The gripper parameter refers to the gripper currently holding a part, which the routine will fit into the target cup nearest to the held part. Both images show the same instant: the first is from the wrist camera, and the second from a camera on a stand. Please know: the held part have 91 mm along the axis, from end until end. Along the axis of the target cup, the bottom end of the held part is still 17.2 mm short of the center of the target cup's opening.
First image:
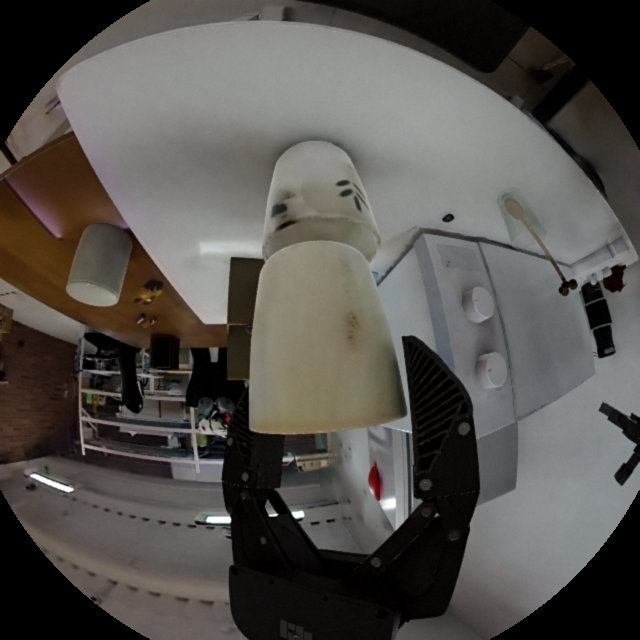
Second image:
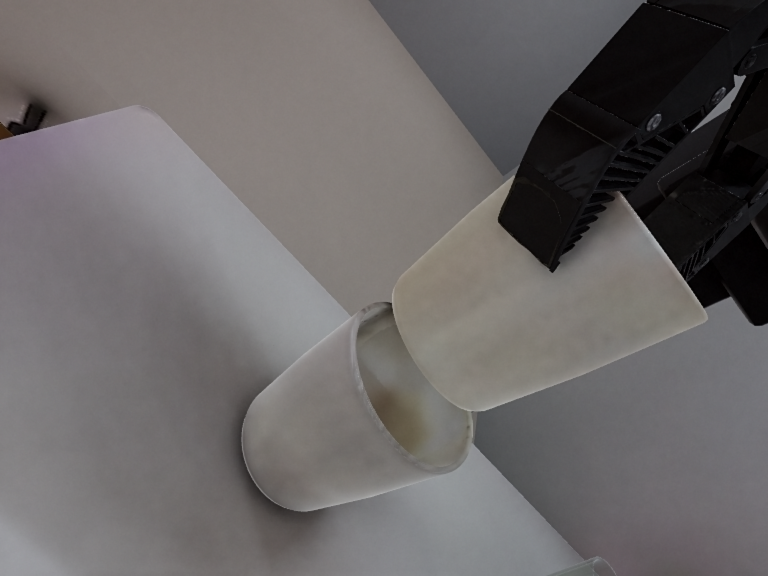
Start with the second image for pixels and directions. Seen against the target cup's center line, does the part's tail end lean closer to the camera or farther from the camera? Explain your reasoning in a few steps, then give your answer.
Leading end at (439, 343)
50 mm back along its center line: (537, 282)
If it were straight, that would be at (538, 287)
The difference has a component of 1.9 px farther from the camera
At about 0.65 px/mm, that's 1.9 / 0.65 = 2.9 mm
Its tail end leans asin(2.9 / 50) = 3° that way, so its leading end points closer to the camera
Answer: Farther
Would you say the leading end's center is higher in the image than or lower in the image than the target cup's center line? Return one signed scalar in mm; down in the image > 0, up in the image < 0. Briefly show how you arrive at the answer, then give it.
Leading end at (439, 343), target cup at (418, 380)
Gap along the axis ≈ 17.2 mm
Pushed straight in, it lands at (410, 359)
Its miss has a component of 21.7 px up in the image
Scale that way ≈ 2.24 px/mm
Offset = 21.7 / 2.24 = 9.7 mm
Answer: -9.7
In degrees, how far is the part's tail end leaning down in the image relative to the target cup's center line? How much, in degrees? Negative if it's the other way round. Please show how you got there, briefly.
Leading end at (439, 343)
50 mm back along its center line: (537, 282)
If it were straight, that would be at (538, 287)
The difference has a component of 4.9 px up in the image
At about 2.58 px/mm, that's 4.9 / 2.58 = 1.9 mm
Its tail end leans asin(1.9 / 50) = 2° that way, so its leading end points down in the image
Answer: -2
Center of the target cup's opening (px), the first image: (322, 254)
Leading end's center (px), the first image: (314, 271)
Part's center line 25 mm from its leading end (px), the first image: (318, 308)
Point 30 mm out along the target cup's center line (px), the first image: (326, 294)
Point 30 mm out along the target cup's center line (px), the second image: (472, 351)
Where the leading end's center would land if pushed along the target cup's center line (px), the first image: (313, 248)
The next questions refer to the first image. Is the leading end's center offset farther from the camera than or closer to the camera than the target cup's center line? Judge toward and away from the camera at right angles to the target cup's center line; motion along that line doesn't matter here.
Closer
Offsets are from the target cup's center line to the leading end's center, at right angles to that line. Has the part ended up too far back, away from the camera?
No
